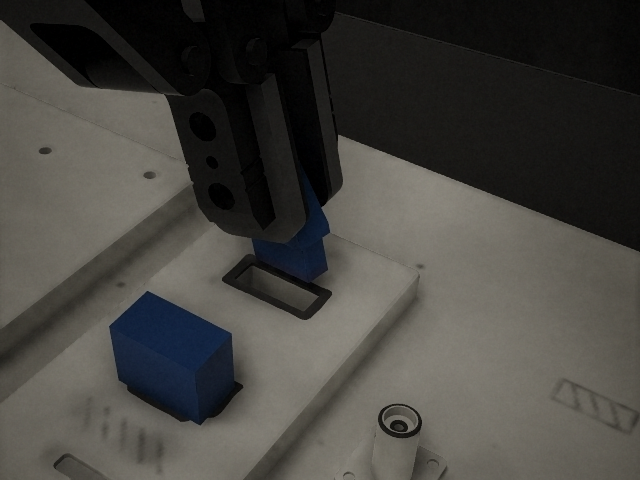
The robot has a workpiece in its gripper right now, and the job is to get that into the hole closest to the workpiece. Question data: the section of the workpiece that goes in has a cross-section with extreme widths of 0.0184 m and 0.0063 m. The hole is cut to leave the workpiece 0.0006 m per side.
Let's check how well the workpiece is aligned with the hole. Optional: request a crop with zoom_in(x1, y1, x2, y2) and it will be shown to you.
zoom_in(200, 140, 400, 340)
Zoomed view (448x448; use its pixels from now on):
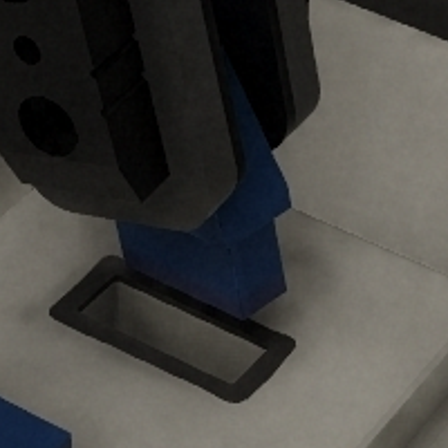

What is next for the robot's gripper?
Tilt the workpiece's top 12.4° right and 6.5° toward the camera, pivoting on its bottom. Twist it 13.4° counterclockwise, as seen from its top. Shift the workpiece 0.30 cm left and 0.47 cm toward the camera. Then push it straight in.
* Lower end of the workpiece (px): (204, 277)
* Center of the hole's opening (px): (172, 327)
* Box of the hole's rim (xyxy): [74, 272, 272, 386]
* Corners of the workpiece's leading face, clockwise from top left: (124, 264), (168, 236), (287, 290), (243, 320)
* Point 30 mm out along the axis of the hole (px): (183, 90)
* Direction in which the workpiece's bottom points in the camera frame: [0.16, 0.83, 0.53]
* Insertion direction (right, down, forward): [-0.06, 0.77, 0.63]
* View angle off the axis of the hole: 48.2°
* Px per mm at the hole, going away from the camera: 6.5
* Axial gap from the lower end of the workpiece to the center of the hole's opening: 0.30 cm
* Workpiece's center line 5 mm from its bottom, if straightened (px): (206, 240)
